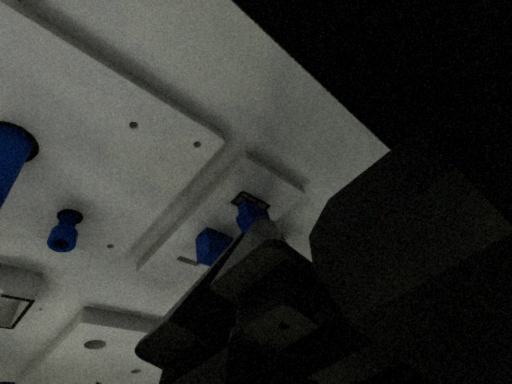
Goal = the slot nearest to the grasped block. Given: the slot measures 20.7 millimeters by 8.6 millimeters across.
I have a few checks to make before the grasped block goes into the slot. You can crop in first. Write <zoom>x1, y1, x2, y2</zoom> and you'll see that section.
<zoom>210, 140, 310, 240</zoom>
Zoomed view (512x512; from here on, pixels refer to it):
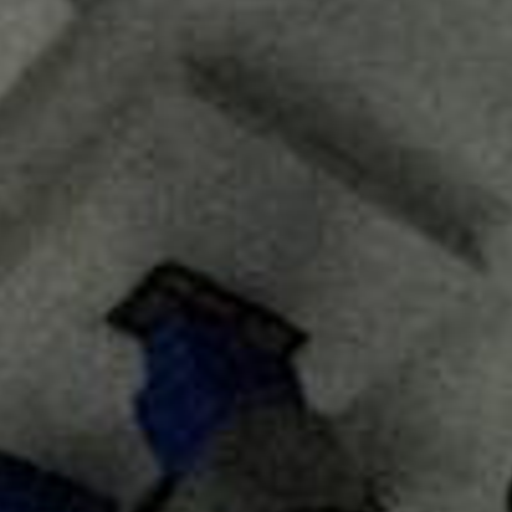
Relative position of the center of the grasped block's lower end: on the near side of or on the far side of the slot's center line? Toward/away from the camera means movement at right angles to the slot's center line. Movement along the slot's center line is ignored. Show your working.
Leading end at (218, 350), slot at (210, 328)
Gap along the axis ≈ 6.1 mm
Pushed straight in, it lands at (209, 313)
Its miss has a component of 15.1 px to the near side
Scale that way ≈ 5.91 px/mm
Offset = 15.1 / 5.91 = 2.6 mm
Answer: Near side
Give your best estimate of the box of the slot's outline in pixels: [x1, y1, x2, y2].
[120, 271, 297, 381]
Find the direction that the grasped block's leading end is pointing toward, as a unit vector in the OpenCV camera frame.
[-0.18, -0.68, 0.71]
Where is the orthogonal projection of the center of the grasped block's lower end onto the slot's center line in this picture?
(220, 365)
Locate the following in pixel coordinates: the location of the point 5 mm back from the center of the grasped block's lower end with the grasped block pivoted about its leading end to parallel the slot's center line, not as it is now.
(227, 381)
